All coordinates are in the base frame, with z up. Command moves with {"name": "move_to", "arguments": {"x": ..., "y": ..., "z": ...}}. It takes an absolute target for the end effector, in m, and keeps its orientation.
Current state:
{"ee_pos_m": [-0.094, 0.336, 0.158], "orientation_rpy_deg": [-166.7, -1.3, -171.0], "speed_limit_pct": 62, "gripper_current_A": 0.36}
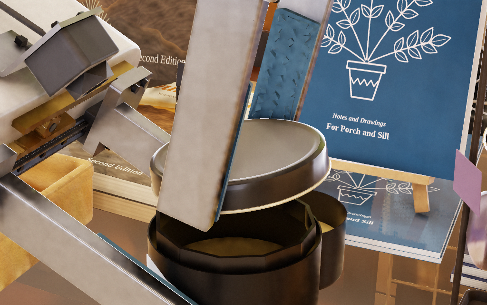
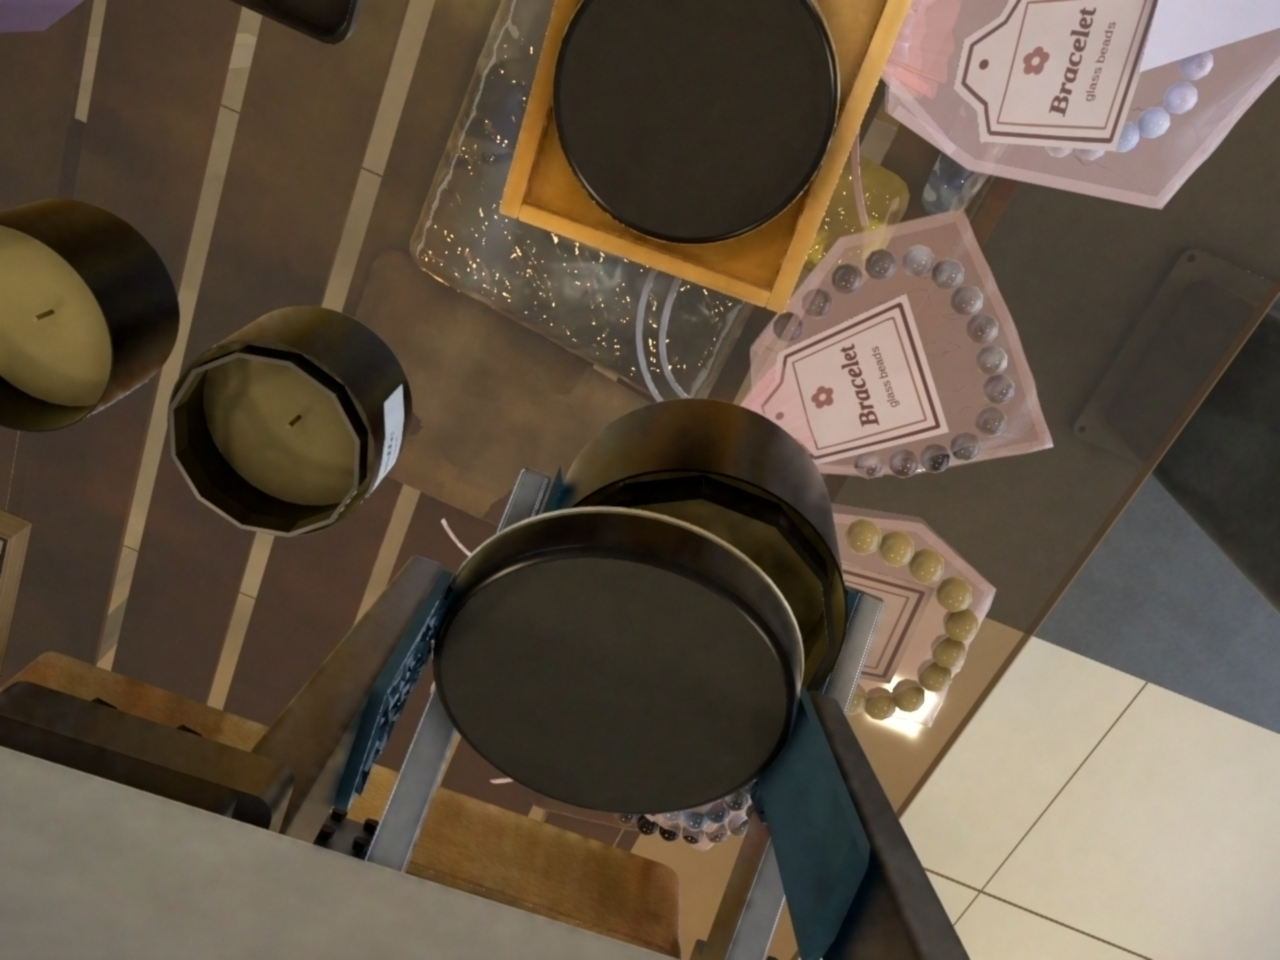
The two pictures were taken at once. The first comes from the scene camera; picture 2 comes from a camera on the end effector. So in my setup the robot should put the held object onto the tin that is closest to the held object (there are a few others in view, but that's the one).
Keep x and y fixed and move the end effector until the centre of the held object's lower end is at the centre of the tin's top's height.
{"name": "move_to", "arguments": {"x": -0.094, "y": 0.336, "z": 0.146}}
